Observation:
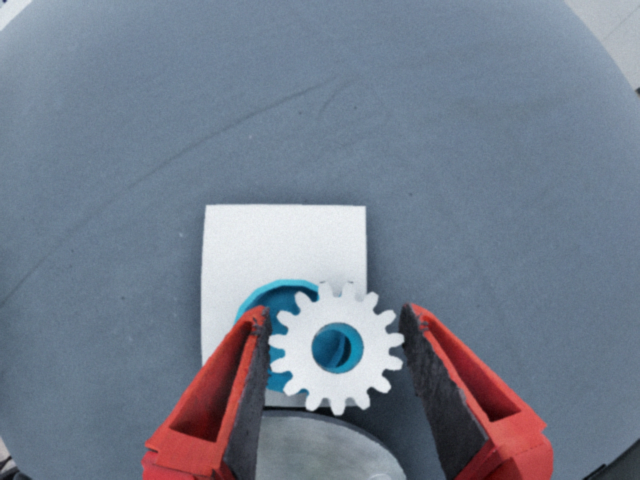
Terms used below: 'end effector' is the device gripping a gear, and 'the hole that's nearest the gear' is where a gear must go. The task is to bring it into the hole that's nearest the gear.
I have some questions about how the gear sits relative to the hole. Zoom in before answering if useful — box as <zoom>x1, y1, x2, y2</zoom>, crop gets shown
<zoom>160, 140, 500, 480</zoom>
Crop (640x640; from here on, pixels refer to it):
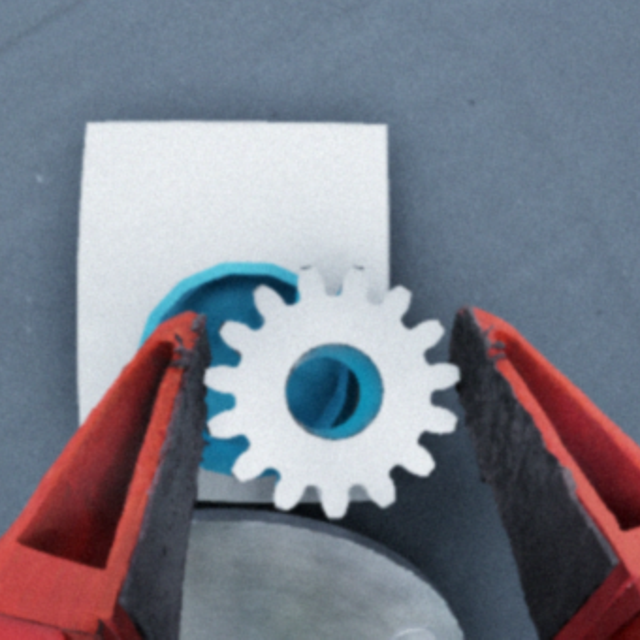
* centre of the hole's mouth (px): [246, 373]
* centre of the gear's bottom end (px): [323, 393]
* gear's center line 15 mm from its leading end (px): [329, 392]
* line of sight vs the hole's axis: 12°
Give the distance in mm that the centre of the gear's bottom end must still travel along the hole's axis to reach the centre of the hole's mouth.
Can't tell exactly from nearly end-on: probably 6 to 19 mm. A look from the side would help.
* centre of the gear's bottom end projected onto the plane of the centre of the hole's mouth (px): [319, 383]
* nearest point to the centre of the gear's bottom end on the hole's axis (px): [244, 382]
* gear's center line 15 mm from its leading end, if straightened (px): [329, 411]
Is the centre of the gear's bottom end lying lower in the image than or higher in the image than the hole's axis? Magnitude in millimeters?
2 mm lower
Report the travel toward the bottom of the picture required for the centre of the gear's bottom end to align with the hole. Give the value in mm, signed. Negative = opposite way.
-2
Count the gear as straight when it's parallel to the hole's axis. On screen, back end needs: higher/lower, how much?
Lower, 14°
